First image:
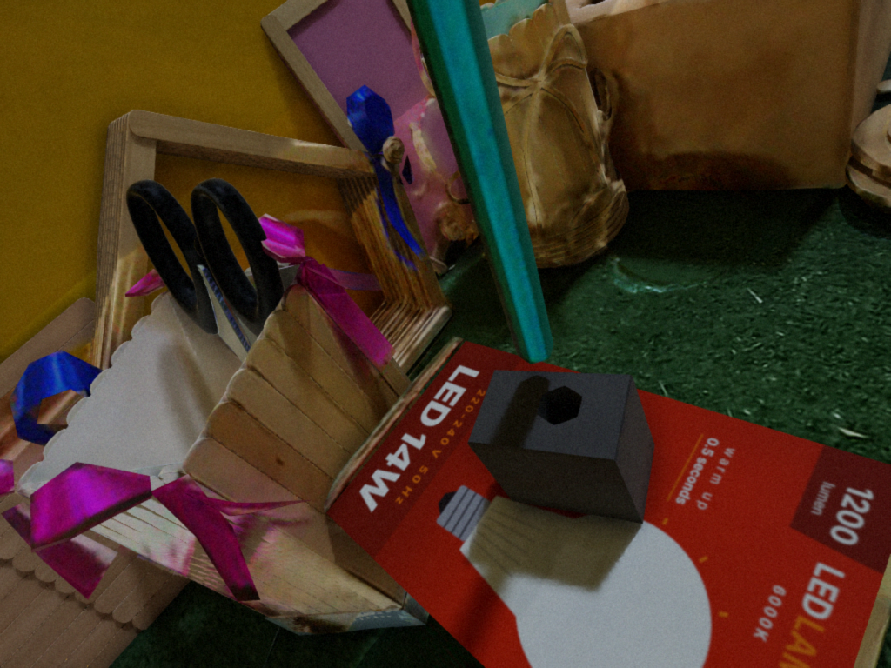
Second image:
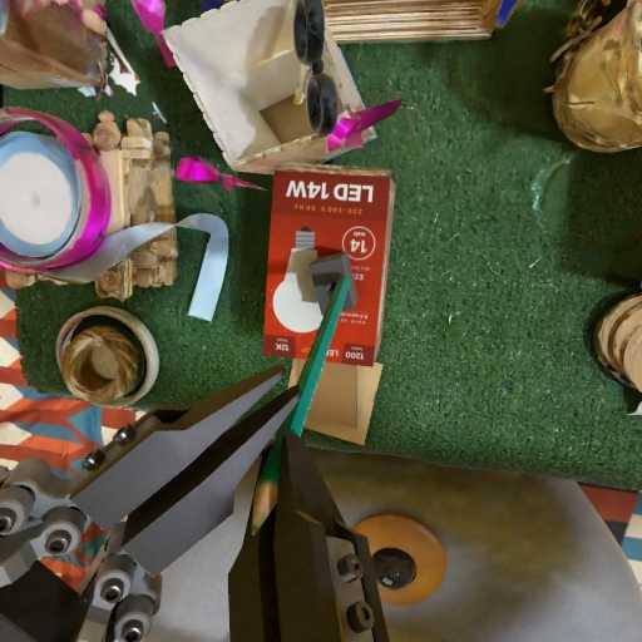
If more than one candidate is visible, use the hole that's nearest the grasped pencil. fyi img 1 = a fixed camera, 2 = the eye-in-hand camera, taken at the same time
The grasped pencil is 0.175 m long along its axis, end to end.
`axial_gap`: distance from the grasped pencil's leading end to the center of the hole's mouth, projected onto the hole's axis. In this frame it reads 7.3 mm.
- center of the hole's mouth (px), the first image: [559, 405]
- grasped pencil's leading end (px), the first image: [535, 350]
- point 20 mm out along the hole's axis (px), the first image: [527, 342]
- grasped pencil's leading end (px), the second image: [344, 281]
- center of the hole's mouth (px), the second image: [333, 290]
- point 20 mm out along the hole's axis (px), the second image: [328, 298]
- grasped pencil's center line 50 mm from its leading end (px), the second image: [330, 319]
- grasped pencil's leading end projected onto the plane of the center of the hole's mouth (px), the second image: [345, 279]
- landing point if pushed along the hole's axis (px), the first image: [546, 371]
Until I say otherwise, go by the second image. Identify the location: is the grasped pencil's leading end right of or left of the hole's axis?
right
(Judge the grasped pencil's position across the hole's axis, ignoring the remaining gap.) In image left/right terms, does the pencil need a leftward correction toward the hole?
Yes
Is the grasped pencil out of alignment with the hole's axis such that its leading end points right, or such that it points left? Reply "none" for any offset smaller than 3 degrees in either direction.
none
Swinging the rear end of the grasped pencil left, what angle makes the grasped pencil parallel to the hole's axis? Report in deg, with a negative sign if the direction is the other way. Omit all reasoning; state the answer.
0
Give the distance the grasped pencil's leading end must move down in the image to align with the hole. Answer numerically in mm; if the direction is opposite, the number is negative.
+6.8
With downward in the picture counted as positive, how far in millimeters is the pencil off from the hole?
-6.8 mm
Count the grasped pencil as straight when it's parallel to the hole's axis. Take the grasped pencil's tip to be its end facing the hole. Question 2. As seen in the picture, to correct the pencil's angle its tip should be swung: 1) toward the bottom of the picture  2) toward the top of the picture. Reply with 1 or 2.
1
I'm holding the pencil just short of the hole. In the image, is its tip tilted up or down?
Up
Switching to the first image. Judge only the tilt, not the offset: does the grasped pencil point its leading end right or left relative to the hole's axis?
left
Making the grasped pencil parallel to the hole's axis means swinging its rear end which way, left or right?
left
